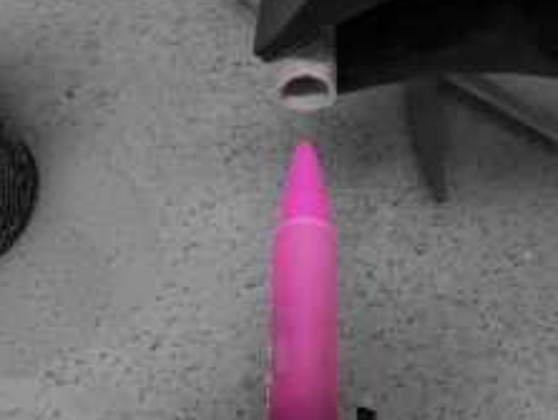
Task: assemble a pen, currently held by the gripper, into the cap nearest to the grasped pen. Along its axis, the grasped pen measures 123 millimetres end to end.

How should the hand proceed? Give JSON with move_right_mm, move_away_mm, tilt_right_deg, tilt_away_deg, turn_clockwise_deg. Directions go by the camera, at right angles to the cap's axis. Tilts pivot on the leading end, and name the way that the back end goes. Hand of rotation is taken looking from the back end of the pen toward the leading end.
{"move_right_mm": 0.2, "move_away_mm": 0.3, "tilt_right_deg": 0, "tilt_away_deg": 0, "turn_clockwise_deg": 0}
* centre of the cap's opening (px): [306, 93]
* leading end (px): [305, 142]
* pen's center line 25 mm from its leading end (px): [304, 232]
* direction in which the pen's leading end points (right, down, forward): [-0.01, -0.94, 0.35]
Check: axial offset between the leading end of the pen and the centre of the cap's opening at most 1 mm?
no
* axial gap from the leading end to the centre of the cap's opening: 15 mm
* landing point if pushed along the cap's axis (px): [305, 92]
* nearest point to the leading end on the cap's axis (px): [306, 142]
